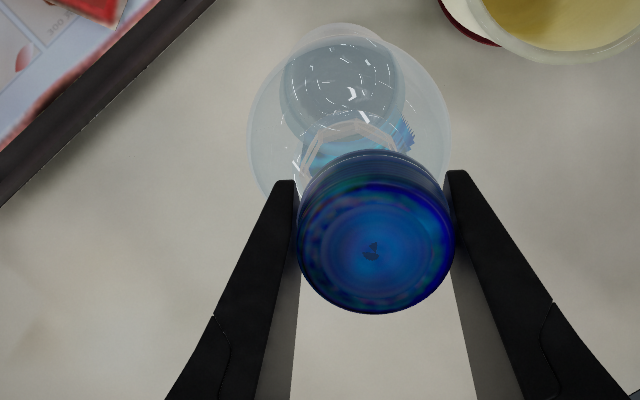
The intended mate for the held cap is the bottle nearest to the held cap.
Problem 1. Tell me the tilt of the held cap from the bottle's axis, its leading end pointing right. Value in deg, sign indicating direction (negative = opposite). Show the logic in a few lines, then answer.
Leading end at (371, 216)
10 mm back along its center line: (374, 239)
If it were straight, that would be at (375, 234)
The difference has a component of 1.8 px left
At about 4.91 px/mm, that's 1.8 / 4.91 = 0.4 mm
Its tail end leans asin(0.4 / 10) = 2° that way, so its leading end points right
=> 2

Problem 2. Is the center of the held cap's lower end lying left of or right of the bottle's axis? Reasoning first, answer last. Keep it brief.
Leading end at (371, 216), bottle at (352, 180)
Gap along the axis ≈ 20.6 mm
Pushed straight on, it lands at (366, 186)
Its miss has a component of 12.2 px right
Scale that way ≈ 3.91 px/mm
Offset = 12.2 / 3.91 = 3.1 mm
=> right

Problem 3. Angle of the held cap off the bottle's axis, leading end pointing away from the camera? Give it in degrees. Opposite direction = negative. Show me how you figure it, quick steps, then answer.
Leading end at (371, 216)
10 mm back along its center line: (374, 239)
If it were straight, that would be at (375, 234)
The difference has a component of 4.5 px away from the camera
At about 4.48 px/mm, that's 4.5 / 4.48 = 1.0 mm
Its tail end leans asin(1.0 / 10) = 6° that way, so its leading end points towards the camera
=> -6

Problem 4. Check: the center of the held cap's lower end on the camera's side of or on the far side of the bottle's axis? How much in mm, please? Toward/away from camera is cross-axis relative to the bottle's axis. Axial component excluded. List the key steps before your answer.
Leading end at (371, 216), bottle at (352, 180)
Gap along the axis ≈ 20.6 mm
Pushed straight on, it lands at (366, 186)
Its miss has a component of 8.5 px away from the camera
Scale that way ≈ 3.7 px/mm
Offset = 8.5 / 3.7 = 2.3 mm
=> far side, 2.3 mm
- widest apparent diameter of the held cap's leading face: 147 px
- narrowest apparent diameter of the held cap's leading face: 129 px
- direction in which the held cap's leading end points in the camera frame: [0.04, -0.44, 0.90]
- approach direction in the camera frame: [0.02, -0.34, 0.94]
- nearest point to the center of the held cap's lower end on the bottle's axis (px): (356, 208)
